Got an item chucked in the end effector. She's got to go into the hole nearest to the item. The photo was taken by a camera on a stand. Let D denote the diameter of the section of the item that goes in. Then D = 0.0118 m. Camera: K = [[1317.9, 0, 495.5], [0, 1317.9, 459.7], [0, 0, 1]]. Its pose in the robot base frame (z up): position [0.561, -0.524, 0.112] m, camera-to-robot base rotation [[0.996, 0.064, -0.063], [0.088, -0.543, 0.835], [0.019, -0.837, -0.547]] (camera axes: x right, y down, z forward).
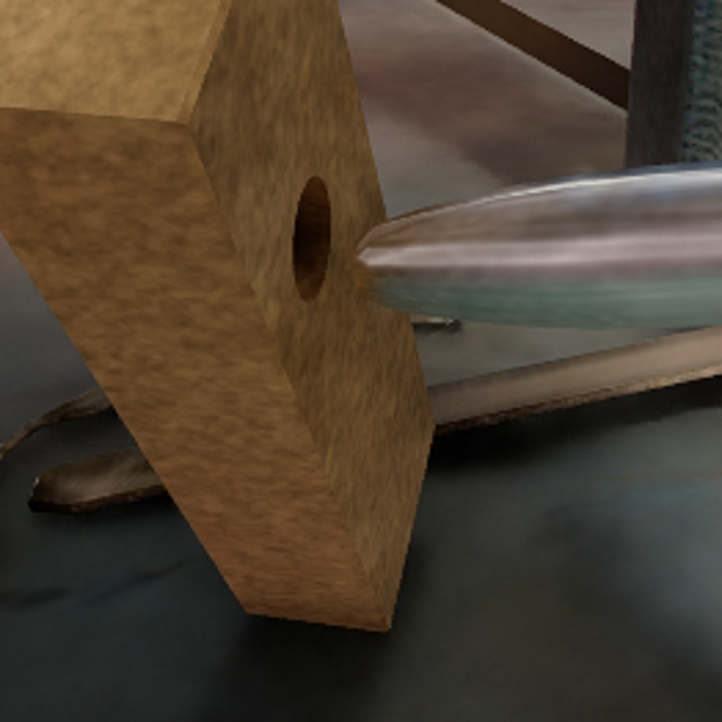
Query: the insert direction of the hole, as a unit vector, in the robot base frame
[-1.00, 0.10, 0.00]
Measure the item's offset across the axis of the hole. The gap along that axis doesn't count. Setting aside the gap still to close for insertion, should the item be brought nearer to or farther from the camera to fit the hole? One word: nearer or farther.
farther
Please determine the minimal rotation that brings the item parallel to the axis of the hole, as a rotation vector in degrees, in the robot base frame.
[1, 12, 8]
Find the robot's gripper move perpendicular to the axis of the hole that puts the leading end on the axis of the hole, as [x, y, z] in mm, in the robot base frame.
[0.4, 3.9, 0.6]
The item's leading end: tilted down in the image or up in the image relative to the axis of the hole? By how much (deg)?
down, 8 degrees
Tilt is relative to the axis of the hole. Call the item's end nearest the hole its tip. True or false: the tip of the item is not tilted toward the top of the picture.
True
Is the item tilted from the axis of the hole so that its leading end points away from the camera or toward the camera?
away
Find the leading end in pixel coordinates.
[362, 266]
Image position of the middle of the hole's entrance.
[312, 239]
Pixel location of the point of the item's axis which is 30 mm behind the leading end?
[658, 250]
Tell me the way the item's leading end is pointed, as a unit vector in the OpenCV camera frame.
[-0.93, 0.00, 0.37]
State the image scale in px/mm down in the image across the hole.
10.0
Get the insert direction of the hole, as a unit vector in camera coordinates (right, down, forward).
[-0.98, -0.12, 0.15]
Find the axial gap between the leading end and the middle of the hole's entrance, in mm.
6.2 mm
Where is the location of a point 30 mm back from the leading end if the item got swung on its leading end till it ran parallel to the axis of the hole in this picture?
[666, 296]
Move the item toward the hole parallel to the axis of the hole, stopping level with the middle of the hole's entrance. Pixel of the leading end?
[301, 260]
